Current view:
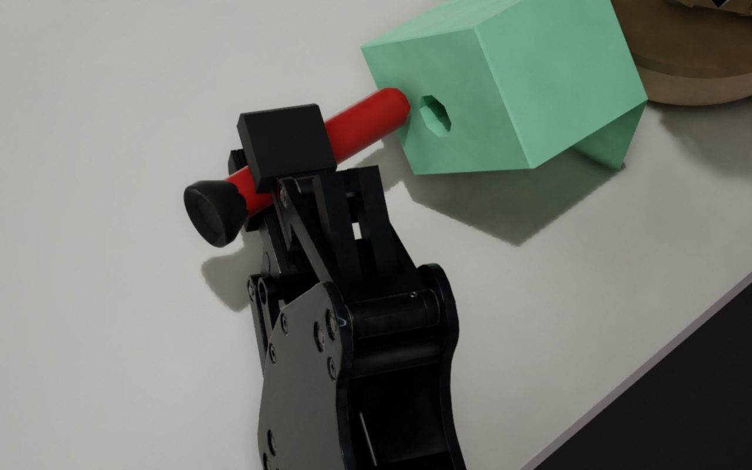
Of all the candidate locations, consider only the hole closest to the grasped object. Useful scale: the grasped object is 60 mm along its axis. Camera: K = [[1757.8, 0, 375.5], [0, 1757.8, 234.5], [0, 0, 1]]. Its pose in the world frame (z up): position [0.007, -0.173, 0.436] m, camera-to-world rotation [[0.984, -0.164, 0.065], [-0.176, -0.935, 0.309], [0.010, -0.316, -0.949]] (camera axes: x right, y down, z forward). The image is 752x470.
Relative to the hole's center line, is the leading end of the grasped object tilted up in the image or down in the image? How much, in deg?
up, 1°
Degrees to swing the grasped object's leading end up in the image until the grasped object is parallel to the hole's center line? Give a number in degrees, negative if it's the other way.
-1
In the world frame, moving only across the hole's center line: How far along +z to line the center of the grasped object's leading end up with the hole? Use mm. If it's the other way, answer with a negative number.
4
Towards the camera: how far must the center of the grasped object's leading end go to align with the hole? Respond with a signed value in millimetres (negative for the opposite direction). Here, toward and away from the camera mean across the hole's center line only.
7
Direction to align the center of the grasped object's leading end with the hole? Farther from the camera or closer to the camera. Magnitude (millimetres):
closer, 7 mm
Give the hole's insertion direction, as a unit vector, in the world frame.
[0.85, 0.44, -0.29]
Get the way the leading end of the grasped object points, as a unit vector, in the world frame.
[0.85, 0.45, -0.28]
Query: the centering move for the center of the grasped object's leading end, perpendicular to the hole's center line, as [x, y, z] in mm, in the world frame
[5.3, -7.5, 4.0]
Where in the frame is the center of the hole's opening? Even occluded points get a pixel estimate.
(435, 116)
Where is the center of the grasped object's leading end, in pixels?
(400, 101)
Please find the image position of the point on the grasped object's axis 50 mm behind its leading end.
(238, 197)
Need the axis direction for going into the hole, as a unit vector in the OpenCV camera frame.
[0.76, -0.45, 0.47]
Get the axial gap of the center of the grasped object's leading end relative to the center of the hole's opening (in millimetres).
2 mm
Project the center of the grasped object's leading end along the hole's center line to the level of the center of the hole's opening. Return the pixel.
(407, 97)
